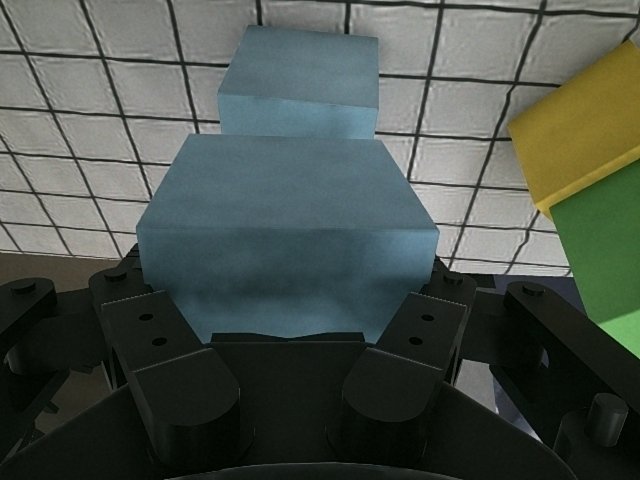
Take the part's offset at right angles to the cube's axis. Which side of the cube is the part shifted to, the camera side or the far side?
The camera side, 10.9 mm.
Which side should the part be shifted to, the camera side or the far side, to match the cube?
The far side, 10.9 mm.
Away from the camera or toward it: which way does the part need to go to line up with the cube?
away
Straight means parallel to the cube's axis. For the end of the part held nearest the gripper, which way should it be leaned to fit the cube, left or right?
left
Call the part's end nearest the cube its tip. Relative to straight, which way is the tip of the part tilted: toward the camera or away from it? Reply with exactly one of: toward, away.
away
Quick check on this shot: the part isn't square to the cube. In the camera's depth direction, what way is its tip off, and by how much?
Away from the camera, 19°
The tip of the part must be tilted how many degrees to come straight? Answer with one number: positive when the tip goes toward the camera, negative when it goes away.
+19°
